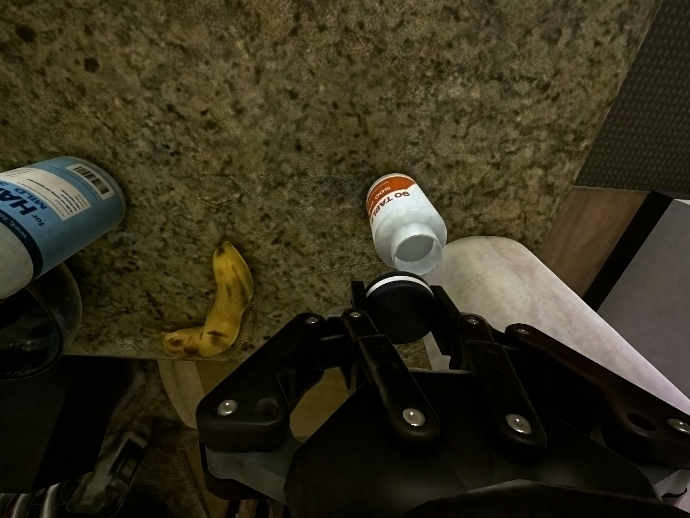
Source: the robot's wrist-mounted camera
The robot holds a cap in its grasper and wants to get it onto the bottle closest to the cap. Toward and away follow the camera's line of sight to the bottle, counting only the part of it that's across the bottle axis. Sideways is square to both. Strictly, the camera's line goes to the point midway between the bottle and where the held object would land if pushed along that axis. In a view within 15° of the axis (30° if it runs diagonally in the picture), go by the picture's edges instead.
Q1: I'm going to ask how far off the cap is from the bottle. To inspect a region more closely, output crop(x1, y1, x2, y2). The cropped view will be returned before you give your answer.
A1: crop(310, 210, 500, 400)
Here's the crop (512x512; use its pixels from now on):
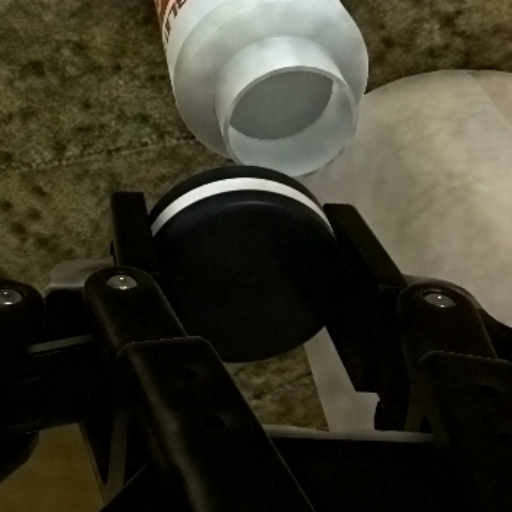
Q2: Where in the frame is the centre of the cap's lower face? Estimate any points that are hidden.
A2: [233, 245]
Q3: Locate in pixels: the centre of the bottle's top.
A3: [290, 125]
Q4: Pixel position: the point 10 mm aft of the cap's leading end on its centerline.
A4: [240, 275]
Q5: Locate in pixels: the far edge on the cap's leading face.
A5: [259, 315]
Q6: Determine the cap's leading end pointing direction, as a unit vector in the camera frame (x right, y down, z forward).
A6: [0.01, -0.46, 0.89]
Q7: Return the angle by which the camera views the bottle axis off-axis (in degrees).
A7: 34
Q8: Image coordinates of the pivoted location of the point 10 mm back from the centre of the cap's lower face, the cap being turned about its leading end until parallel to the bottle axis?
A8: [241, 278]
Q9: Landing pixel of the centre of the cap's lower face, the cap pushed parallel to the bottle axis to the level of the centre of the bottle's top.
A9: [213, 166]
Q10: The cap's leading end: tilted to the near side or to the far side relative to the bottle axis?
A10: Far side
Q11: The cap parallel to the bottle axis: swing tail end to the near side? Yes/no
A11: No
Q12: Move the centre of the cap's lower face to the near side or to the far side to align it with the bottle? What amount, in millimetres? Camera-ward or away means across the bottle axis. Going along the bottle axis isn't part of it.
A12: 4.1 mm to the near side
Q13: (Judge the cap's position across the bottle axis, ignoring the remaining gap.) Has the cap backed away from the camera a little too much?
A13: Yes
